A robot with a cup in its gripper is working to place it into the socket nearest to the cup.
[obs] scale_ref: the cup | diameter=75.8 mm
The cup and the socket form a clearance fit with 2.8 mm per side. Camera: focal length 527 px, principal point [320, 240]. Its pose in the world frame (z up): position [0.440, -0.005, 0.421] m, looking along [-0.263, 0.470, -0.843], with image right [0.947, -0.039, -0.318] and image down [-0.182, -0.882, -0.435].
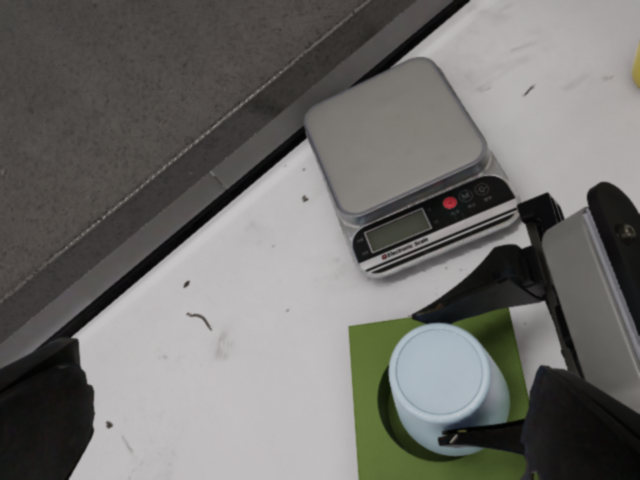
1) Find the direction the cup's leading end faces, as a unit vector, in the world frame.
[-0.02, 0.00, -1.00]

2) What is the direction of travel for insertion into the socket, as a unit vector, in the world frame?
[0.00, 0.00, -1.00]

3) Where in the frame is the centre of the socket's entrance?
[435, 398]

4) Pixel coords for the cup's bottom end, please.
[450, 397]

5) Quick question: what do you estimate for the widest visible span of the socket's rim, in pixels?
123

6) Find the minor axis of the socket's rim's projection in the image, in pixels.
118

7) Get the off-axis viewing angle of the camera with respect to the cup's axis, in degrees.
11

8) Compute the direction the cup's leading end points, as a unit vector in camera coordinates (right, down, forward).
[0.30, 0.44, 0.85]

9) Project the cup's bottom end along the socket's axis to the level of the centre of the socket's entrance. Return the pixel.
[451, 397]

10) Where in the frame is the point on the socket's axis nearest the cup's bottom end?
[435, 398]
